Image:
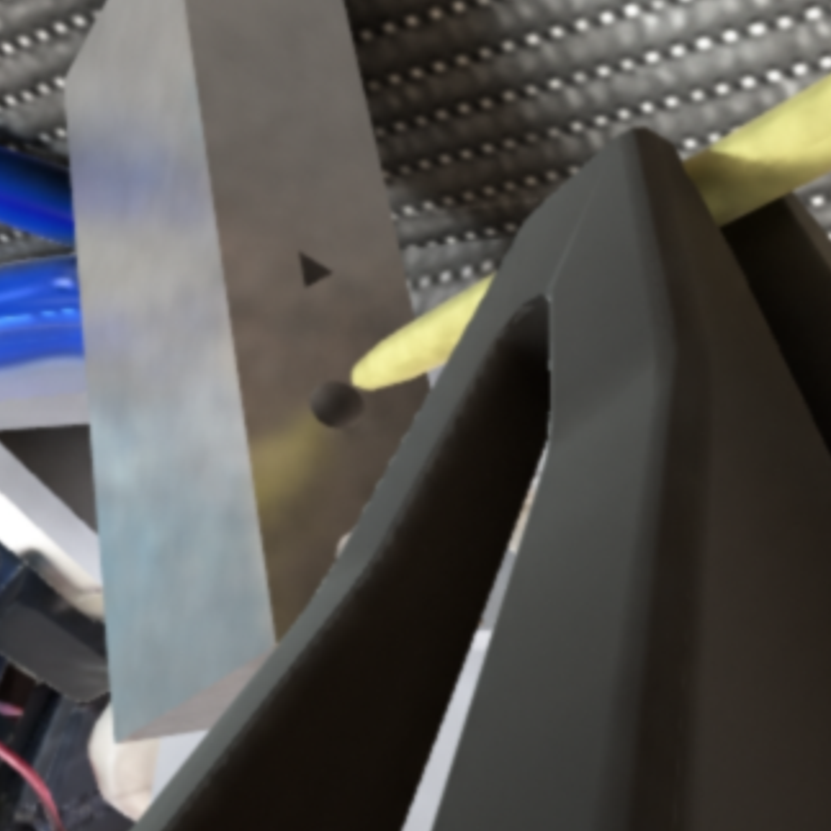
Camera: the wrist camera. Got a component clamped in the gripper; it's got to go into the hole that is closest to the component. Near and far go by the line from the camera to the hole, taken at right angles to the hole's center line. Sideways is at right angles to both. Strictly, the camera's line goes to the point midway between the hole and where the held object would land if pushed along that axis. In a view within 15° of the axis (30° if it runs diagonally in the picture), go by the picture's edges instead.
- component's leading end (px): (357, 381)
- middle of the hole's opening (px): (337, 404)
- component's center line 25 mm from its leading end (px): (468, 320)
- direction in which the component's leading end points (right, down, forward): [-0.50, 0.31, 0.81]
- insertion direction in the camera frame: [-0.56, 0.50, 0.66]
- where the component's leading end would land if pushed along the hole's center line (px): (337, 398)

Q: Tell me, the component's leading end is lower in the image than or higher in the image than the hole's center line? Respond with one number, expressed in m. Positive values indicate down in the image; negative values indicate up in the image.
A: -0.001

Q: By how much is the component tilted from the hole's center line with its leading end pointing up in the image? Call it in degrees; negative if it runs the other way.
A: +6

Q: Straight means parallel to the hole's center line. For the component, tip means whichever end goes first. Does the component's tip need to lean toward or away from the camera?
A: It needs to lean toward the camera.
